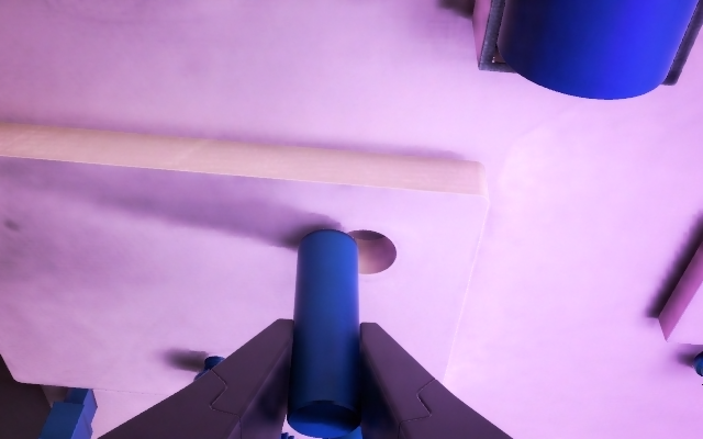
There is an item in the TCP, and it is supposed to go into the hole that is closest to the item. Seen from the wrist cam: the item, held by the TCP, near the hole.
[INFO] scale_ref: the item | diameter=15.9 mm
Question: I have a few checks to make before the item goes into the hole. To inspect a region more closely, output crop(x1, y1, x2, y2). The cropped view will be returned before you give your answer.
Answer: crop(120, 79, 480, 439)
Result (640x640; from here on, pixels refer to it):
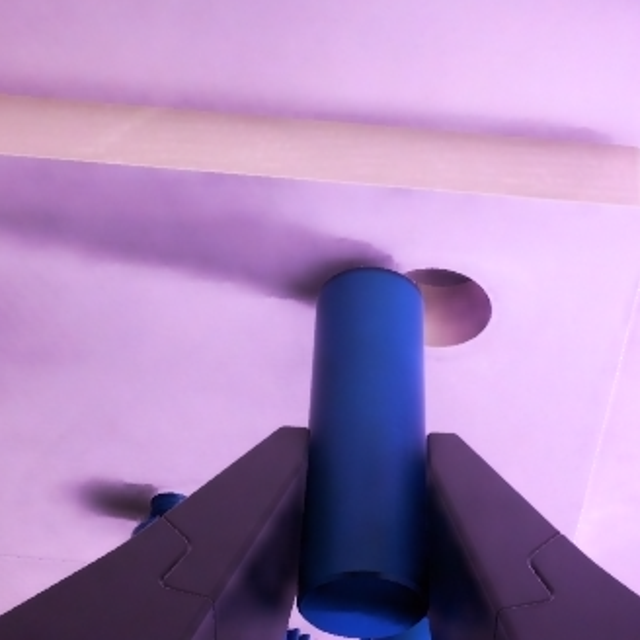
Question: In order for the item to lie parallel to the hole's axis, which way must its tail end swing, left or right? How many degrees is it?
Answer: 5 degrees left
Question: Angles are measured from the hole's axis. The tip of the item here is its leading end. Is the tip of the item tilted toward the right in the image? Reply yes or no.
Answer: no
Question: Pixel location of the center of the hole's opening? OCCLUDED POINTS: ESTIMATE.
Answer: x=434, y=309
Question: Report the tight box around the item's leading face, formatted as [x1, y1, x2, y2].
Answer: [316, 264, 423, 336]
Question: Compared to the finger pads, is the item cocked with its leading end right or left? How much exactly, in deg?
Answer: 1 degree left
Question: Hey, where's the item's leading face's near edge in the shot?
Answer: x=373, y=264
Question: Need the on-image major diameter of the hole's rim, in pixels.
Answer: 112
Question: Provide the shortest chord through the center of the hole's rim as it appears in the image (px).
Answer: 78
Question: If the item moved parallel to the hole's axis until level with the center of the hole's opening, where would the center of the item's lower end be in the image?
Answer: x=372, y=284
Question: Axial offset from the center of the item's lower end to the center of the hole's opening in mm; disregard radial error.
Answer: 4 mm
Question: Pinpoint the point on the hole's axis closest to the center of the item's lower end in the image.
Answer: x=433, y=326
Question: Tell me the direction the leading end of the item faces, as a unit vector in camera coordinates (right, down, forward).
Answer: [-0.01, -0.71, 0.71]
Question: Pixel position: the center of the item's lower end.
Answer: x=370, y=301
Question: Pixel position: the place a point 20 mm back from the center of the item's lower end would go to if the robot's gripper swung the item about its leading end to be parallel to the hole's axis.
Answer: x=356, y=406
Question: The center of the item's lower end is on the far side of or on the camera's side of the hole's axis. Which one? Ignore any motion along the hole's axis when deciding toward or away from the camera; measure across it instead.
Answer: Camera's side
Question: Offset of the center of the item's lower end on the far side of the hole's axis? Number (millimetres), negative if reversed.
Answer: -4
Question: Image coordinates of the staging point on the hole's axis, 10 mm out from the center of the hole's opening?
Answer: x=430, y=358
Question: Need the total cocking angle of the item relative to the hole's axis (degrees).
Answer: 5
